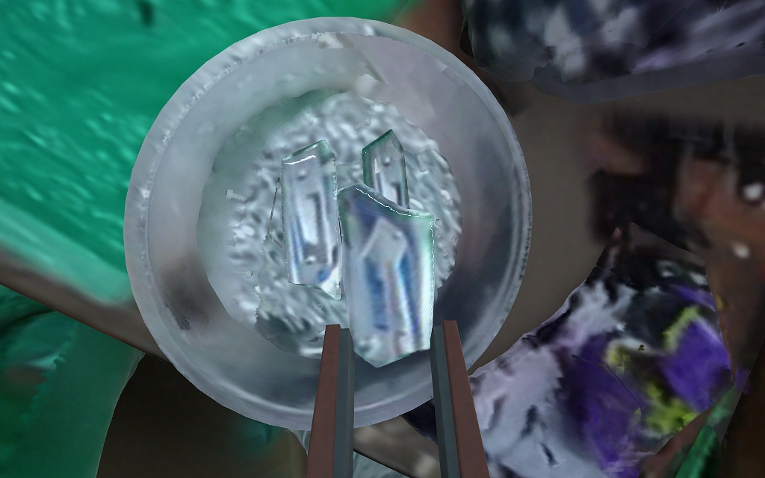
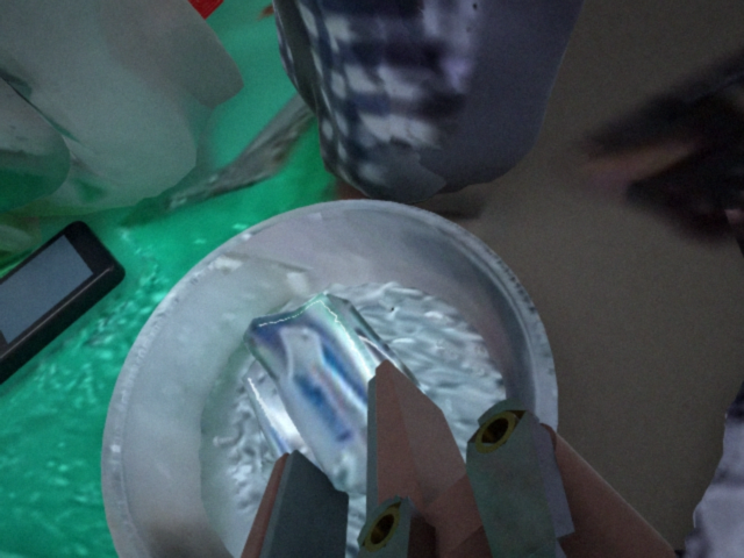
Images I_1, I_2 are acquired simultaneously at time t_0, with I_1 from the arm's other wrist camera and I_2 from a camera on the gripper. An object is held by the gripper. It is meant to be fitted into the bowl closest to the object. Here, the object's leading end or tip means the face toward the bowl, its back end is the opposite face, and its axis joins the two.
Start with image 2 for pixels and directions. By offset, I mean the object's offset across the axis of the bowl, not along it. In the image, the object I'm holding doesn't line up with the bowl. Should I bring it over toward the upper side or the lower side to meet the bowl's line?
upper
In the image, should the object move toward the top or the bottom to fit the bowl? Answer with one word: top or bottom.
top
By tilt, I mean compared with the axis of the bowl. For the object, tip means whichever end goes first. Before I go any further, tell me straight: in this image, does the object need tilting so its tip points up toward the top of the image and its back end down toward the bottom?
No
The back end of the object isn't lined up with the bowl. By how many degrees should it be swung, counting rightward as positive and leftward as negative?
+14°
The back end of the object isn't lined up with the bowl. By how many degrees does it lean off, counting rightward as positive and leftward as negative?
-14°
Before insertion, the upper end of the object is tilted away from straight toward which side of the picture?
Left
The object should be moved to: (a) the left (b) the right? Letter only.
a
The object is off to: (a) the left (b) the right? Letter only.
b
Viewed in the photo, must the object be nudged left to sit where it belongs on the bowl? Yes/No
Yes
